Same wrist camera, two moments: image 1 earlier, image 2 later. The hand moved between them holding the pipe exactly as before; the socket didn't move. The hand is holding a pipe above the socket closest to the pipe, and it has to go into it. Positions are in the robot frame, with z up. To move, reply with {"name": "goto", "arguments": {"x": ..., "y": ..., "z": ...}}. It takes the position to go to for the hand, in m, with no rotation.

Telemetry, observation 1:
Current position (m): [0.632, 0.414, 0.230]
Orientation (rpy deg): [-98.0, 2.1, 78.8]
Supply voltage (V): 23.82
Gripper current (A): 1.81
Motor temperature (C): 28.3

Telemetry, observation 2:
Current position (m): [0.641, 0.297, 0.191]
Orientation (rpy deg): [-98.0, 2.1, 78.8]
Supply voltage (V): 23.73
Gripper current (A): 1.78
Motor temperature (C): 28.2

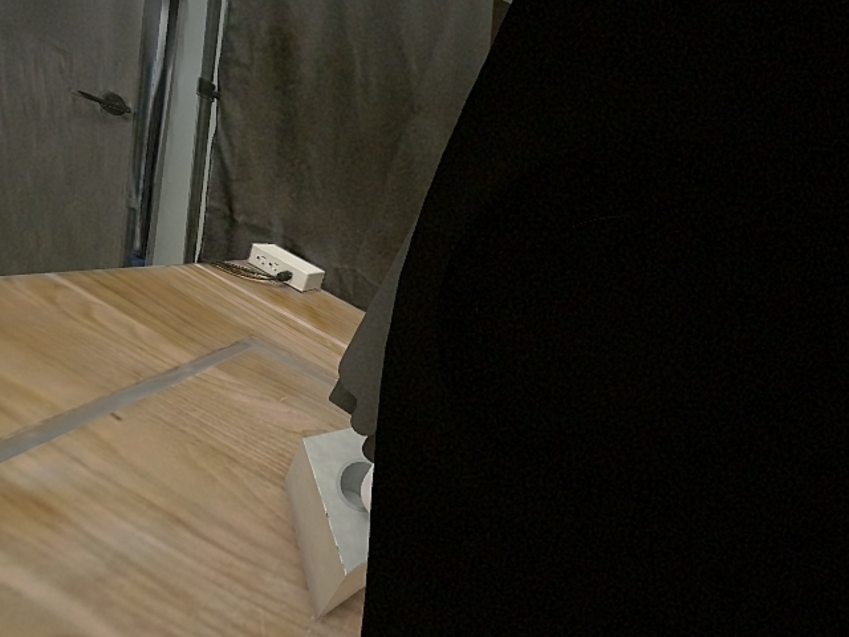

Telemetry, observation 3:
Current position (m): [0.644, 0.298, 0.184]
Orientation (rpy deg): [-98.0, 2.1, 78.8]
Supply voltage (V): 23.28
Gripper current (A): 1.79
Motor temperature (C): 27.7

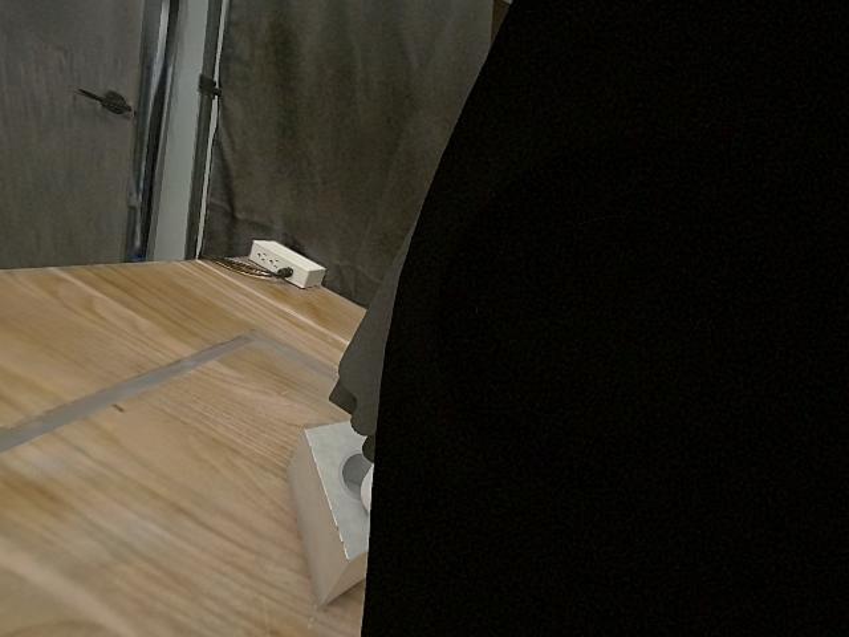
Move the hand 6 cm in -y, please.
{"name": "goto", "arguments": {"x": 0.644, "y": 0.238, "z": 0.184}}
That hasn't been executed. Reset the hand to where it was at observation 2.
{"name": "goto", "arguments": {"x": 0.641, "y": 0.297, "z": 0.191}}
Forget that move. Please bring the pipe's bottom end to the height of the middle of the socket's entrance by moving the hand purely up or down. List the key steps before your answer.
Now at [0.644, 0.298, 0.184]
Move by [0.000, 0.000, -0.010]
x: 0.644 + 0.000 = 0.644
y: 0.298 + 0.000 = 0.298
z: 0.184 - 0.010 = 0.174
Final answer: {"name": "goto", "arguments": {"x": 0.644, "y": 0.298, "z": 0.174}}
